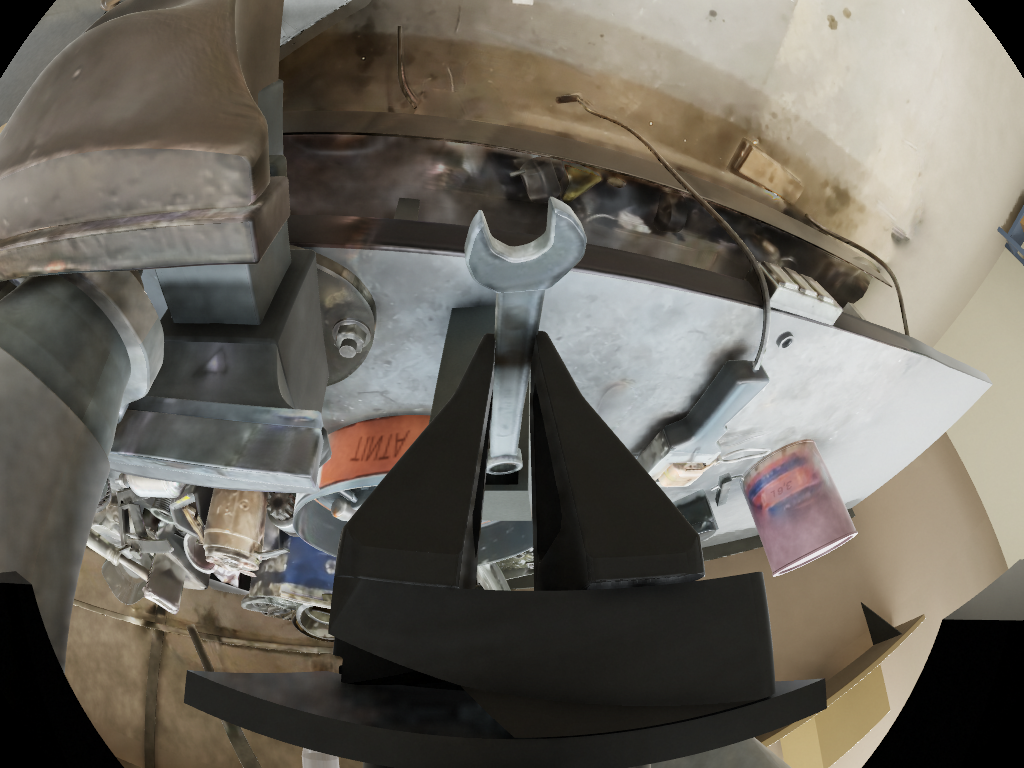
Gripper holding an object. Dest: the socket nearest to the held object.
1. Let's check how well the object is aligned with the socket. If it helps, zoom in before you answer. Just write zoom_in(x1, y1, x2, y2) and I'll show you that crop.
zoom_in(410, 370, 560, 520)
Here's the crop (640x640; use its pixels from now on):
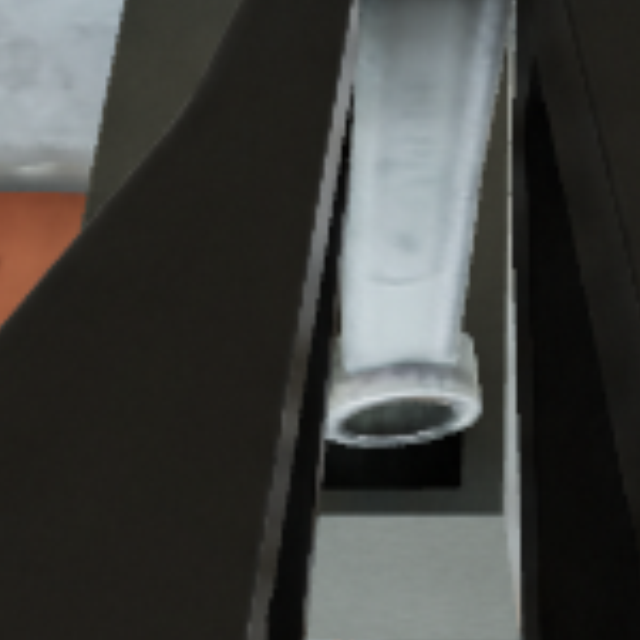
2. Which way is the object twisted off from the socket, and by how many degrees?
Counterclockwise, 9°
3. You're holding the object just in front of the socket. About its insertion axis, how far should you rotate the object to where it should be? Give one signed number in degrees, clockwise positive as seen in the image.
+9°
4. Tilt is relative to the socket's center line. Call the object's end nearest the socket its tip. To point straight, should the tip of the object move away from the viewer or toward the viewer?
toward
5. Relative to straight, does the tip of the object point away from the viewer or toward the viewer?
away
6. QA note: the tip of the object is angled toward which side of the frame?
Left
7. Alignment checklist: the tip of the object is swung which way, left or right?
left
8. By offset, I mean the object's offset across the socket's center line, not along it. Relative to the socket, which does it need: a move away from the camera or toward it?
toward
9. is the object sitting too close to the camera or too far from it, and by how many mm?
too far from the camera, 2 mm
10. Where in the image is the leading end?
x=392, y=412
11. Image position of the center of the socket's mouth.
x=377, y=449
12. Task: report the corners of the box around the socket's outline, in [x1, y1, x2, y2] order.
[288, 410, 464, 488]
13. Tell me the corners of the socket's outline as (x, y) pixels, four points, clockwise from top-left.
x=295, y=411, x=464, y=410, x=461, y=488, x=288, y=488
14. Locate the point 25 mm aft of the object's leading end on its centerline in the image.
x=400, y=339
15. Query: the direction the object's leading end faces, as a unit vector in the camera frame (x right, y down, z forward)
[-0.06, 0.50, 0.86]
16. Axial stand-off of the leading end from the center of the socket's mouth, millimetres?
4 mm
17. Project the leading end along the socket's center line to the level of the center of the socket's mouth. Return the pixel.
x=395, y=428
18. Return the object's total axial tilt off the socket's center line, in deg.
13
